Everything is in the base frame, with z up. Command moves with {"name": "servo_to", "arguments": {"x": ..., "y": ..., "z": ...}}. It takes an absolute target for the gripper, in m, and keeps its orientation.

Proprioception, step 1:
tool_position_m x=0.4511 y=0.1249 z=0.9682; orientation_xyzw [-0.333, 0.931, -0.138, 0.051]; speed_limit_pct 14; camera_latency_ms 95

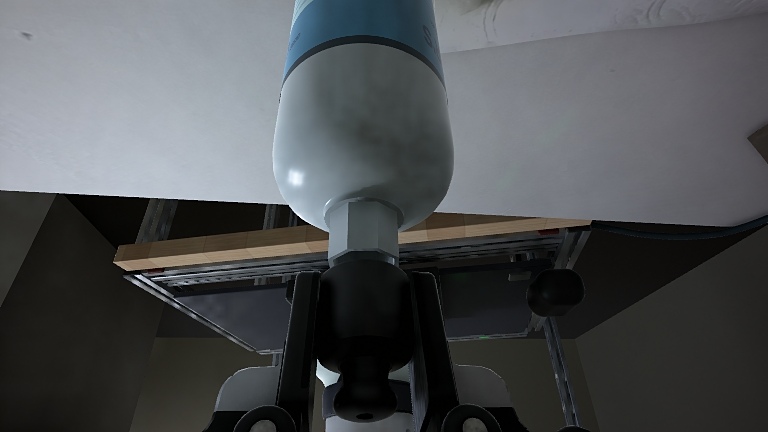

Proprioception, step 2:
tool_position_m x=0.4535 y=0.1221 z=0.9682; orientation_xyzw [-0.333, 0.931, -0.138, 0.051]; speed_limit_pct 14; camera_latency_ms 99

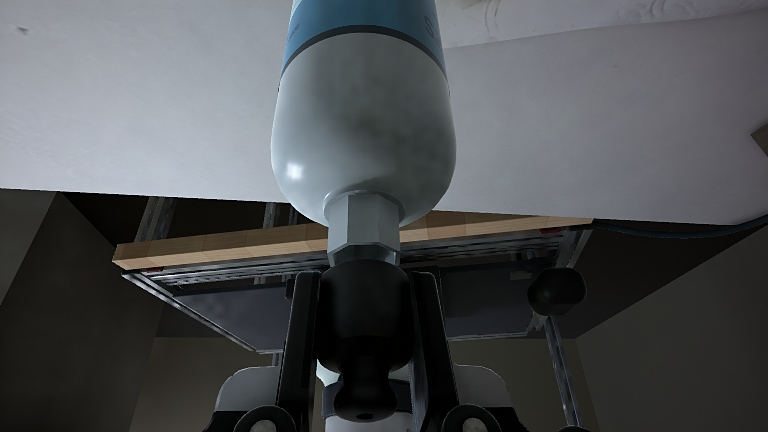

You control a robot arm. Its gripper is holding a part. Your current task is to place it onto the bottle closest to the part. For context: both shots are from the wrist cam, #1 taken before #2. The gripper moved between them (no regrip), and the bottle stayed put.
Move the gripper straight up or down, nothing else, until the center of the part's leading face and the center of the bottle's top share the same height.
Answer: {"name": "servo_to", "arguments": {"x": 0.4535, "y": 0.1221, "z": 0.9621}}
